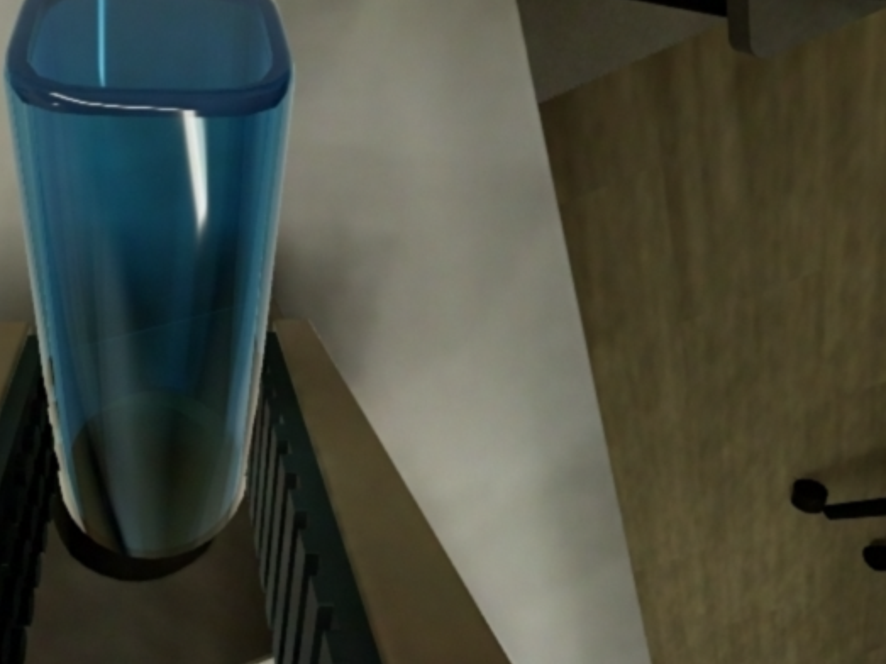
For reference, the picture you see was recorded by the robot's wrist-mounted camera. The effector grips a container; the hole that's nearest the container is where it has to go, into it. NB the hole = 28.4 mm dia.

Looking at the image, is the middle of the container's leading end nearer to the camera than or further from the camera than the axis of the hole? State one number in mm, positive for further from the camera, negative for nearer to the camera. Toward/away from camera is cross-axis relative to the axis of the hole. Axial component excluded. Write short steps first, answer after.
Leading end at (154, 463), hole at (140, 485)
Gap along the axis ≈ 18.5 mm
Pushed straight in, it lands at (153, 502)
Its miss has a component of 17.9 px nearer to the camera
Scale that way ≈ 6.31 px/mm
Offset = 17.9 / 6.31 = 2.8 mm
So: -2.8
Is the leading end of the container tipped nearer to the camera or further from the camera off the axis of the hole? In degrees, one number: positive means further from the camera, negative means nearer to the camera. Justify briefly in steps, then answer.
Leading end at (154, 463)
50 mm back along its center line: (152, 170)
If it were straight, that would be at (158, 241)
The difference has a component of 75.5 px further from the camera
At about 9.49 px/mm, that's 75.5 / 9.49 = 8.0 mm
Its tail end leans asin(8.0 / 50) = 9° that way, so its leading end points nearer to the camera
So: -9
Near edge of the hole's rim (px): (140, 582)
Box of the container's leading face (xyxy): [59, 385, 247, 558]
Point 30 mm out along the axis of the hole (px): (137, 410)
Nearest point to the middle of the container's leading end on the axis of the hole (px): (138, 443)
